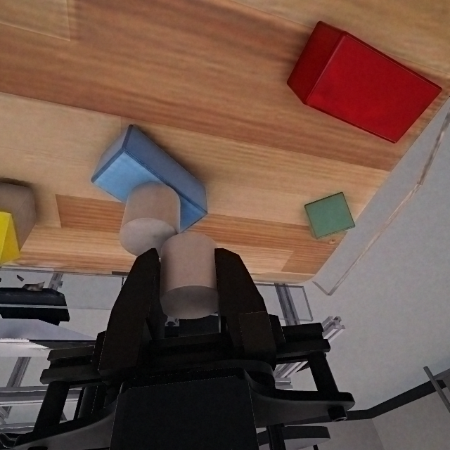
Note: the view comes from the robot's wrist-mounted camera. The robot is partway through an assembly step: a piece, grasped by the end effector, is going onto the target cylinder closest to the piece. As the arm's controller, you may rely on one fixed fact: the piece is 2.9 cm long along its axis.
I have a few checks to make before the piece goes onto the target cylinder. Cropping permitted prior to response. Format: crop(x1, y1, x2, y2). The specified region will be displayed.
crop(70, 110, 310, 350)
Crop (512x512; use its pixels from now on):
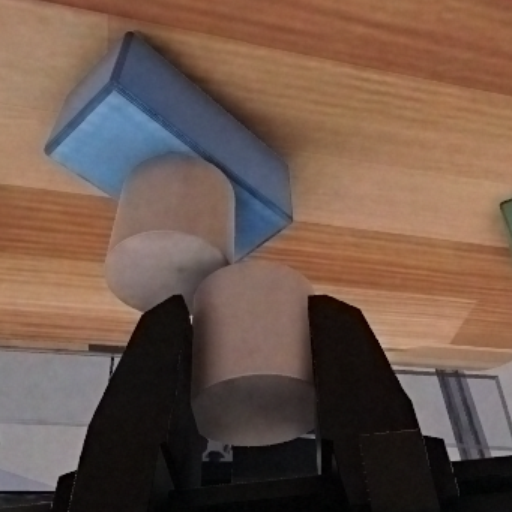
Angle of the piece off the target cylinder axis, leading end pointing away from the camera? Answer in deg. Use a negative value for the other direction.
-1.2
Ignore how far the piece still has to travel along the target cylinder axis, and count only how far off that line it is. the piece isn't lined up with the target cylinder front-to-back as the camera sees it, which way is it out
back, away from the camera
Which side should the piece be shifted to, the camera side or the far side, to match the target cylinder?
The camera side, 4.3 mm.
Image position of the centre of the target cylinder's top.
(170, 278)
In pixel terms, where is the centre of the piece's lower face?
(255, 301)
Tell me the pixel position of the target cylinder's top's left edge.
(102, 276)
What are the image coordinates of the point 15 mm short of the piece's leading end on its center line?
(256, 354)
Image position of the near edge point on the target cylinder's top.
(168, 231)
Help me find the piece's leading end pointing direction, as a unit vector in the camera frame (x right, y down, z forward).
[-0.11, -0.70, 0.70]
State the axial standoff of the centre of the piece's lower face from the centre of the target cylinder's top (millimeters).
2.4
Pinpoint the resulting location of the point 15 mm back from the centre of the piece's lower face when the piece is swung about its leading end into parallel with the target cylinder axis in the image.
(256, 353)
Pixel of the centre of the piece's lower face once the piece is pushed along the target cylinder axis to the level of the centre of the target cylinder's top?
(255, 293)
